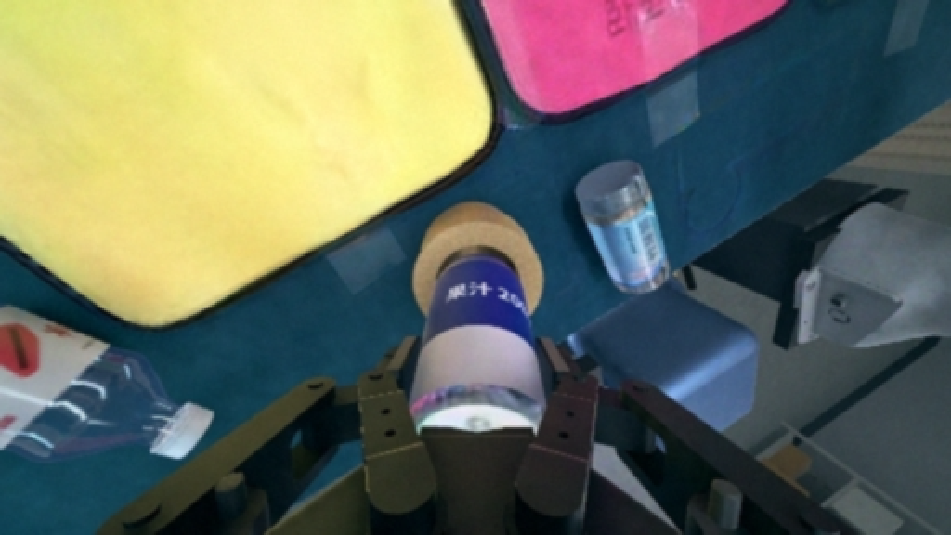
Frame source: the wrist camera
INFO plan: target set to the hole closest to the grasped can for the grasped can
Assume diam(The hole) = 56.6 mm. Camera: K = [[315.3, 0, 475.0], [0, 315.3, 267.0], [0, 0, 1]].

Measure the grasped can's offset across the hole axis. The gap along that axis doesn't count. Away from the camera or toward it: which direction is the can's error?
Toward the camera.

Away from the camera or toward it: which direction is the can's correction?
Away from the camera.

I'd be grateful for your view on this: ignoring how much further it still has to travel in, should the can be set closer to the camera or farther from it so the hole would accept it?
farther

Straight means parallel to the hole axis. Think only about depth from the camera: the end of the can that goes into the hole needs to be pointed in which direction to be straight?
Away from the camera

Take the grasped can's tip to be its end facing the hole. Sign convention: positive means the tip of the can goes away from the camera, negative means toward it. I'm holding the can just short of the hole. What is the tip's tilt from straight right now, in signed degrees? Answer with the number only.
-10
